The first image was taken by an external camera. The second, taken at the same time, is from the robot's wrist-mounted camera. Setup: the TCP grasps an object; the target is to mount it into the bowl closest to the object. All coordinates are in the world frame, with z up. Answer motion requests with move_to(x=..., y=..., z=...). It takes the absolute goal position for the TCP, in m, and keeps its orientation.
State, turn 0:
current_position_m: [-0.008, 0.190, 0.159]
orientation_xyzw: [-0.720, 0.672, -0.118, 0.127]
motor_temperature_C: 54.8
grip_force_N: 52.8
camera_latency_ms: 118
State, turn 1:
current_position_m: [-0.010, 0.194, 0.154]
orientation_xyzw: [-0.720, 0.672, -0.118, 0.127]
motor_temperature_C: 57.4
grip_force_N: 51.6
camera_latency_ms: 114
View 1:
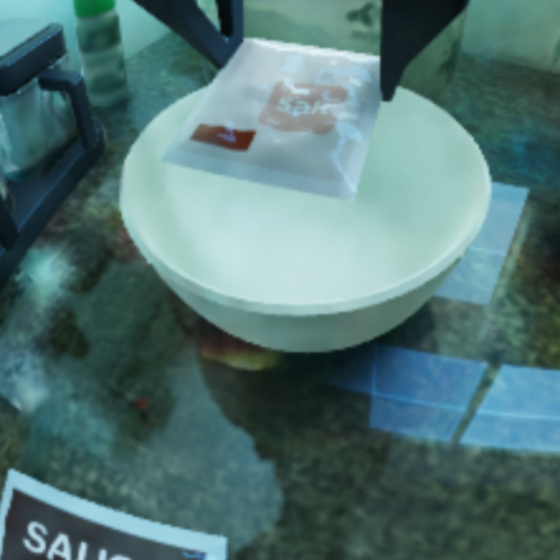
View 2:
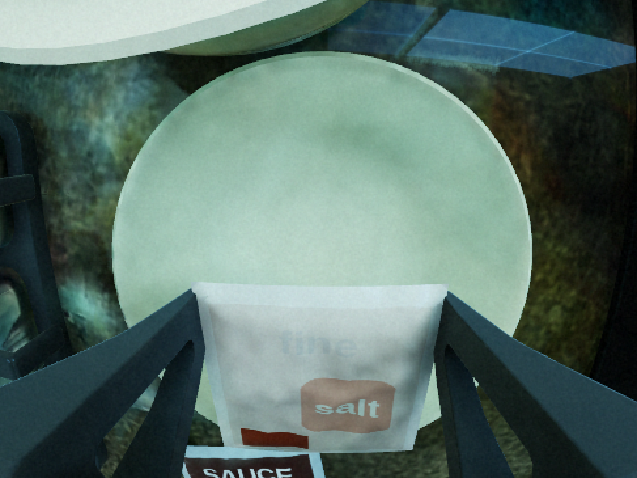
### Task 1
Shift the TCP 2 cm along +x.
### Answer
move_to(x=0.010, y=0.194, z=0.154)

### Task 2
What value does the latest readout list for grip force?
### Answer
51.6 N

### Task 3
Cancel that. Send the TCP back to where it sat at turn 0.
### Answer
move_to(x=-0.008, y=0.190, z=0.159)
